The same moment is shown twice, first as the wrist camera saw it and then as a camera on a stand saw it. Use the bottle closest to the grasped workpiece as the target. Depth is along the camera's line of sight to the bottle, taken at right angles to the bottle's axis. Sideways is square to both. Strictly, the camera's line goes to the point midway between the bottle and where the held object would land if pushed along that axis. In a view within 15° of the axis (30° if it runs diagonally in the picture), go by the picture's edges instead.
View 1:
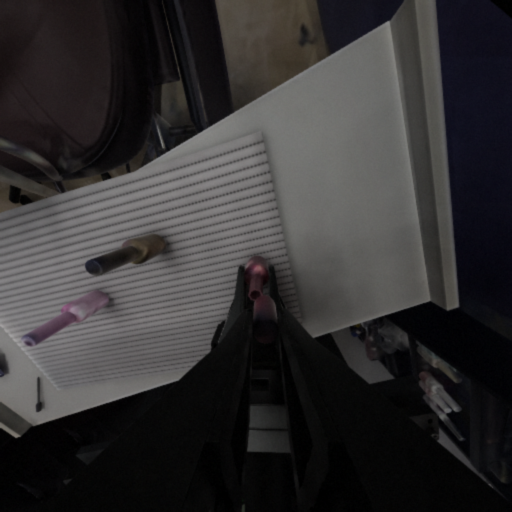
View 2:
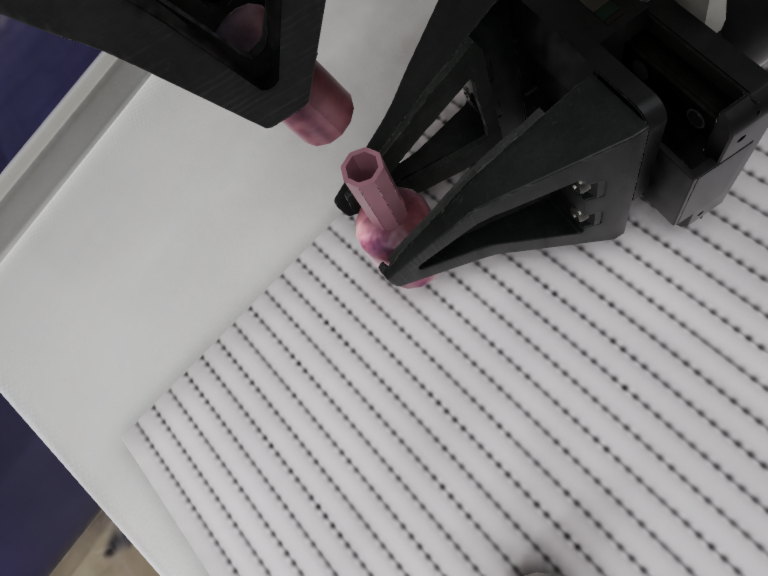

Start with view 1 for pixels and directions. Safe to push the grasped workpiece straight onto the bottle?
No. Swing the grasped workpiece's rear end 11° further from the camera, pivoting on its leading end. Shift the grasped workpiece 0.007 m to the left and 0.001 m further from the camera. Then slide it straight on.
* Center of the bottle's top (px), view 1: (255, 295)
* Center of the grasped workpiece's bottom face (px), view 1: (264, 305)
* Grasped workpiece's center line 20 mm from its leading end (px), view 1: (265, 319)
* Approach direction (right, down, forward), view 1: [0.03, -0.31, 0.95]
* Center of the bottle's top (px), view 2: (361, 166)
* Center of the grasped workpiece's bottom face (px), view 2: (326, 117)
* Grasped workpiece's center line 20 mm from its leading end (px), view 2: (279, 73)
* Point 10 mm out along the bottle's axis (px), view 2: (350, 146)
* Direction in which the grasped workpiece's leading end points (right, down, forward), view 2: [0.42, 0.20, 0.89]
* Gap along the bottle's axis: 0.015 m
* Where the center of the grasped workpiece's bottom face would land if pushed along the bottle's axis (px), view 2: (346, 150)
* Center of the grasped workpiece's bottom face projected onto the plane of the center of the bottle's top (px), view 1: (264, 294)
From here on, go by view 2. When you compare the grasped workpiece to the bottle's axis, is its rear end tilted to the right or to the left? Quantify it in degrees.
11° left
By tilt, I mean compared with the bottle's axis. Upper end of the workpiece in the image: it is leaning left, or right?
left
